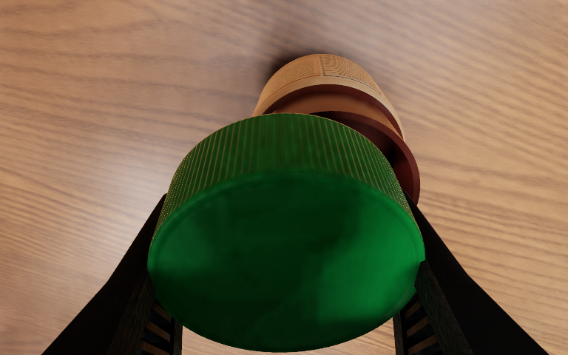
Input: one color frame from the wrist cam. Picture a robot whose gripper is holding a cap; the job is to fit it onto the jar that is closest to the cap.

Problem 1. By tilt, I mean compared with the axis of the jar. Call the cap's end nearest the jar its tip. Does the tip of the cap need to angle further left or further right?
Further right

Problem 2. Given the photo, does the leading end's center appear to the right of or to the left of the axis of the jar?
left

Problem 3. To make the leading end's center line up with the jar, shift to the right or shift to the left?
right

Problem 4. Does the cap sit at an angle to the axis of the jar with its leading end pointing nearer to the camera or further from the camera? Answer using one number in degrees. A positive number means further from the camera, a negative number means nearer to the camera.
-7.1

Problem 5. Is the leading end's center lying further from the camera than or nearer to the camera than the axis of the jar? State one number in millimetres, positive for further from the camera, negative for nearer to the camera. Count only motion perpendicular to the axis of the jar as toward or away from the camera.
-1.1

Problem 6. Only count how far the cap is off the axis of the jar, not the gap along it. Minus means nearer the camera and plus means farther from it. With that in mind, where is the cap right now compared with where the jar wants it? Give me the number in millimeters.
-1.1 mm

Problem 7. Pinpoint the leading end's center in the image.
[284, 215]

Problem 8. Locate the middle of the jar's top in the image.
[328, 197]

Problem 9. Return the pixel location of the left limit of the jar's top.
[239, 198]

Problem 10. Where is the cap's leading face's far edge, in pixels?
[288, 286]

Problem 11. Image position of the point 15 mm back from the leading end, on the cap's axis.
[286, 254]

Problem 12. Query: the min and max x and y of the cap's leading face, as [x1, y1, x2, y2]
[168, 112, 397, 286]

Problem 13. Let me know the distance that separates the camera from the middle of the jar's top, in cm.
11.5 cm

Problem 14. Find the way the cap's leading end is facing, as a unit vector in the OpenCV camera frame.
[-0.03, -0.59, 0.81]

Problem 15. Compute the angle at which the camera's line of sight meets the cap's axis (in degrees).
42.3 degrees

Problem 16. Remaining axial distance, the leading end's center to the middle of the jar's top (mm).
11.9 mm

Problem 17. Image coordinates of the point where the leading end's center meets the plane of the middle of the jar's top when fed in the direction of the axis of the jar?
[286, 194]

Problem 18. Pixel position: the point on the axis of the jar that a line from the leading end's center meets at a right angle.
[330, 218]
